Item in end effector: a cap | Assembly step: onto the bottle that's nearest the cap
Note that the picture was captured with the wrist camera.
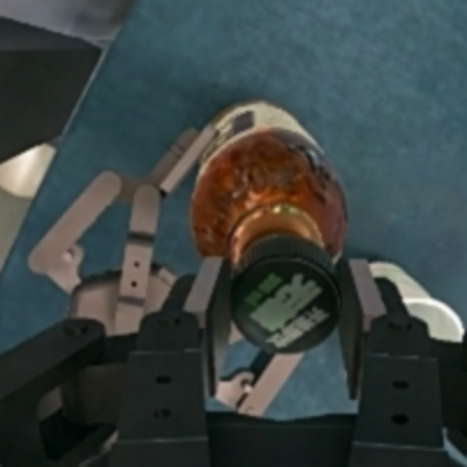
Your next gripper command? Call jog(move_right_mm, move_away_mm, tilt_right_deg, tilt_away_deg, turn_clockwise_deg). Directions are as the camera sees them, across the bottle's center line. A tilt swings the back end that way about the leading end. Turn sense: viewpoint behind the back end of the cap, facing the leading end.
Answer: jog(-1.7, -0.4, 4, 0, 0)
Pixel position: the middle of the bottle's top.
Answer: x=277, y=265
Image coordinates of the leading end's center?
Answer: x=285, y=283
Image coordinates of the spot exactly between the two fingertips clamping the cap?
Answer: x=285, y=300
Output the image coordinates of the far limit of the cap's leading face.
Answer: x=290, y=329
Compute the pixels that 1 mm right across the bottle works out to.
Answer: 3.2
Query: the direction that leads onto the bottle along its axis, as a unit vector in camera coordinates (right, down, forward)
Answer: [-0.01, -0.28, 0.96]
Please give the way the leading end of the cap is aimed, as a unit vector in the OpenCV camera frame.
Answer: [0.06, -0.29, 0.95]
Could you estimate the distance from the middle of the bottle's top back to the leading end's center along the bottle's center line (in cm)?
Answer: 1.4 cm
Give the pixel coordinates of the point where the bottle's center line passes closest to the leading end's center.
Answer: x=279, y=282
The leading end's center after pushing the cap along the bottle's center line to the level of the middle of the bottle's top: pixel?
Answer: x=282, y=266
